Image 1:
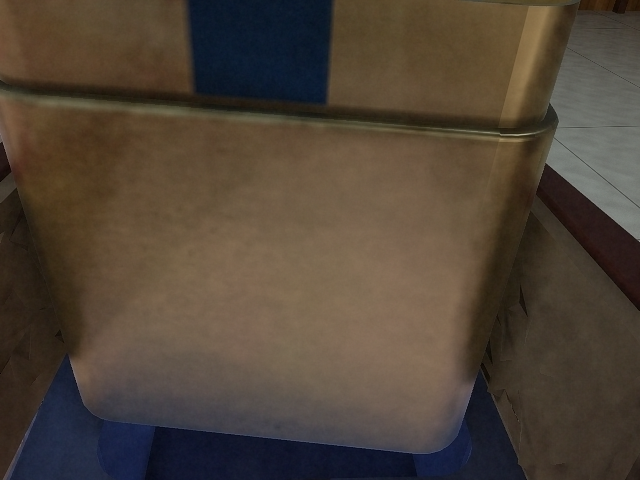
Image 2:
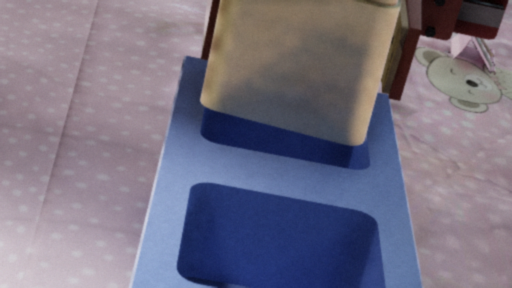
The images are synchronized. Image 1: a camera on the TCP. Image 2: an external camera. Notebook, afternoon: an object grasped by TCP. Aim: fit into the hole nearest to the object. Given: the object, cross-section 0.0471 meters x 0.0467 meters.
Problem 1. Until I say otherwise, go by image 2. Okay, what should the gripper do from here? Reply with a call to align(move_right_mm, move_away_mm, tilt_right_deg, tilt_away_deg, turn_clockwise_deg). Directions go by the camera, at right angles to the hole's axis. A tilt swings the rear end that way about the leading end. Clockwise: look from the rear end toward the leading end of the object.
align(0.0, 0.0, 0, -1, -8)

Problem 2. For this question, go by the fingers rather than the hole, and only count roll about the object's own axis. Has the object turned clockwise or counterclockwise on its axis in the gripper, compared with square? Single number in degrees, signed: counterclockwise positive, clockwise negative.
-8

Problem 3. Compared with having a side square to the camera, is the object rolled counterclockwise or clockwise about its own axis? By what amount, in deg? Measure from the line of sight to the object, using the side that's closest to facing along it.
clockwise, 4°
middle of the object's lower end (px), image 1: [288, 304]
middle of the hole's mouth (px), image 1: [287, 338]
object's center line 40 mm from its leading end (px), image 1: [295, 32]
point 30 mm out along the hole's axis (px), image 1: [293, 168]
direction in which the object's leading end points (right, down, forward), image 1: [-0.05, 0.81, 0.59]
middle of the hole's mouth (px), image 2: [286, 120]
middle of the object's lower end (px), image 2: [290, 98]
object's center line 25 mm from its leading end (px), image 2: [309, 19]
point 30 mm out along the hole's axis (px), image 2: [307, 26]
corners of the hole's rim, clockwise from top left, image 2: [210, 73], [362, 103], [371, 173], [198, 140]
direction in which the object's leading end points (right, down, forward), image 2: [-0.20, 0.89, 0.41]
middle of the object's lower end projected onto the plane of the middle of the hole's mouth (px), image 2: [286, 120]
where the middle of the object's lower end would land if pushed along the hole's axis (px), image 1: [287, 338]
